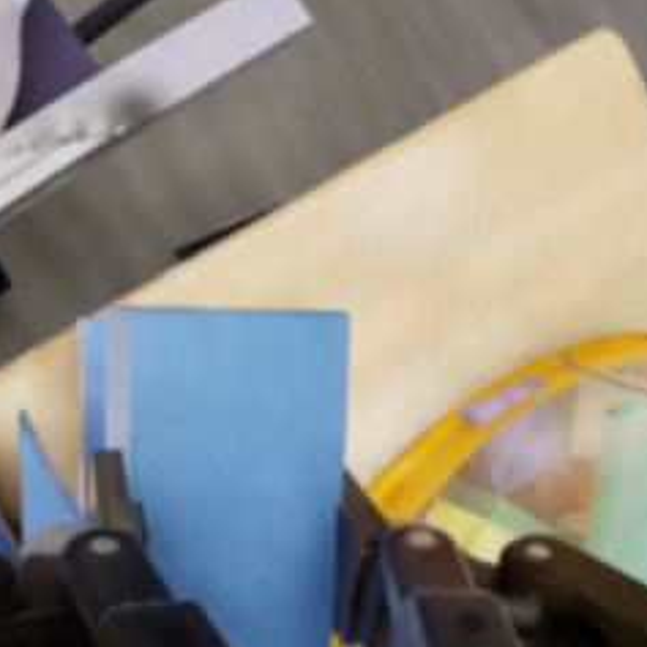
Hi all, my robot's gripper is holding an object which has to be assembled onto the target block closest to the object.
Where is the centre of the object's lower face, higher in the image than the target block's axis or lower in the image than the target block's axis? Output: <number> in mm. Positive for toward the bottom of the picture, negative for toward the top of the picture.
-3.0
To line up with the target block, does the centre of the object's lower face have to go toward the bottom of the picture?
yes
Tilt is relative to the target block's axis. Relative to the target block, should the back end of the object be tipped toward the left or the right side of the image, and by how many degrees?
Toward the right side, 2 degrees
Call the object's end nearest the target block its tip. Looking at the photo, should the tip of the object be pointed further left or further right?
It should be pointed further left.
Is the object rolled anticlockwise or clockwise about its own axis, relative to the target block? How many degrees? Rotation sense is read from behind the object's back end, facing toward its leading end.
clockwise, 1°
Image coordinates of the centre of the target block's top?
(140, 431)
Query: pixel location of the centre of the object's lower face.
(178, 457)
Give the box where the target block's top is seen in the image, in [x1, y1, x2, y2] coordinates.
[83, 316, 195, 542]
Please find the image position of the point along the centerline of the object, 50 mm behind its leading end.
(213, 502)
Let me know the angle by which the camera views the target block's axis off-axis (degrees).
11°
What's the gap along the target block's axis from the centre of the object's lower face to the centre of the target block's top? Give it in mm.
Hard to tell when looking along the axis: probably 50 to 80 mm. A side view would settle it.
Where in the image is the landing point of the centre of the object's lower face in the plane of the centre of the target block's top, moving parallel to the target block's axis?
(141, 422)
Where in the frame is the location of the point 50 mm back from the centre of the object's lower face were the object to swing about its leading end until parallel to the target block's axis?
(222, 499)
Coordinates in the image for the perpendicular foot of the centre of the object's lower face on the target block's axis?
(176, 469)
